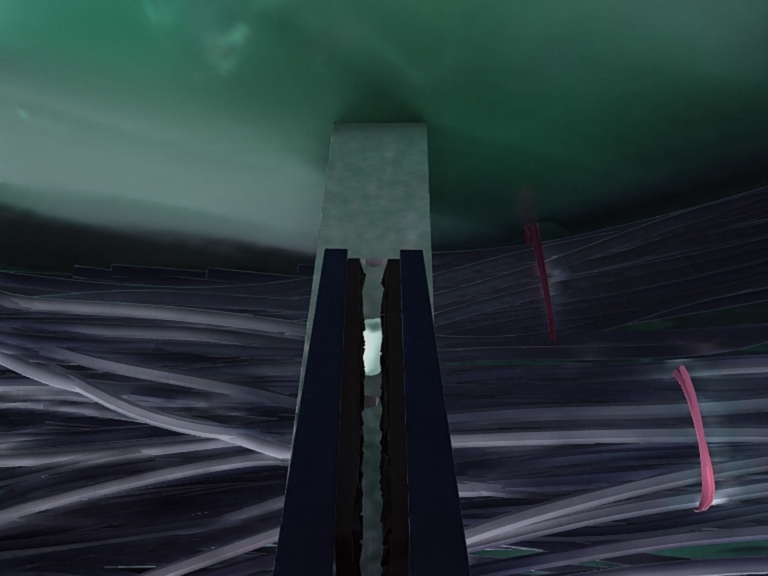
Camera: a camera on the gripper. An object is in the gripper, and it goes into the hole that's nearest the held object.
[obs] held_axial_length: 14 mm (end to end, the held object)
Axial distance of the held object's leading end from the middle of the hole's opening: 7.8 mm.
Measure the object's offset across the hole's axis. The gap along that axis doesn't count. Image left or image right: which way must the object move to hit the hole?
Image left
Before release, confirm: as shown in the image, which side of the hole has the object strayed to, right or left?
Right
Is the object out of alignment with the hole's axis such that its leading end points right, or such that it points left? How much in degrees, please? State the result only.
4° left
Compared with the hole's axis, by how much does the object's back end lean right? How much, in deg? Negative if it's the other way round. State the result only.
4
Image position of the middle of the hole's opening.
(366, 402)
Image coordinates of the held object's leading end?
(370, 375)
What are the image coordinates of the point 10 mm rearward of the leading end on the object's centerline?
(372, 338)
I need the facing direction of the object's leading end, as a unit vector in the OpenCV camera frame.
[-0.04, 0.73, 0.68]
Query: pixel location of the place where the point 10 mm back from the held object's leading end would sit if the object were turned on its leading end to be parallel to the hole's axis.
(368, 337)
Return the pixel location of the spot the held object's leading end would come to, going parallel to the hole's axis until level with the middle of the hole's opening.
(372, 402)
